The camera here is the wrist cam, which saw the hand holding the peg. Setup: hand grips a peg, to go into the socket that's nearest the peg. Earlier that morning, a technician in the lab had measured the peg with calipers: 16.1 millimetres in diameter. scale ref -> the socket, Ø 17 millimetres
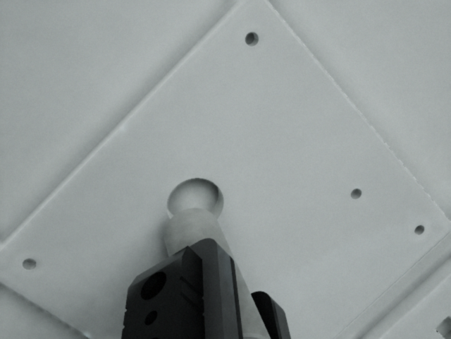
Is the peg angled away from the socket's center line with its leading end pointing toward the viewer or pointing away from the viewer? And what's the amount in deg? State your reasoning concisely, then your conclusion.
Leading end at [191, 231]
10 mm back along its center line: [198, 251]
If it were straight, that would be at [197, 248]
The difference has a component of 3.2 px away from the viewer
At about 3.2 px/mm, that's 3.2 / 3.2 = 1.0 mm
Its tail end leans asin(1.0 / 10) = 6° that way, so its leading end points toward the viewer
Final answer: 6 degrees toward

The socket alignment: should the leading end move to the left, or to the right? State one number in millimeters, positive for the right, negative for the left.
3.8

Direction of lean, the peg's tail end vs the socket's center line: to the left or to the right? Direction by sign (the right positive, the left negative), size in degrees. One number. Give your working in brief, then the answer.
Leading end at [191, 231]
10 mm back along its center line: [198, 251]
If it were straight, that would be at [197, 248]
The difference has a component of 0.0 px to the right
At about 3.74 px/mm, that's 0.0 / 3.74 = 0.0 mm
Its tail end leans asin(0.0 / 10) = 0° that way
Final answer: 0

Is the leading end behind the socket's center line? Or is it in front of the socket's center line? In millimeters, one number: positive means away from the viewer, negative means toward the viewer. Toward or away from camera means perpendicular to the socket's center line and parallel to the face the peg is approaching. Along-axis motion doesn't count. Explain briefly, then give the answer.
Leading end at [191, 231], socket at [195, 205]
Gap along the axis ≈ 8.9 mm
Pushed straight in, it lands at [186, 217]
Its miss has a component of 8.6 px away from the viewer
Scale that way ≈ 2.95 px/mm
Offset = 8.6 / 2.95 = 2.9 mm
Final answer: 2.9
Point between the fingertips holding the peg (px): [215, 313]
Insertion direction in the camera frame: [-0.22, -0.35, 0.91]
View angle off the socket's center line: 27 degrees
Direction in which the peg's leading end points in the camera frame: [-0.25, -0.43, 0.87]
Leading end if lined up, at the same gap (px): [200, 218]
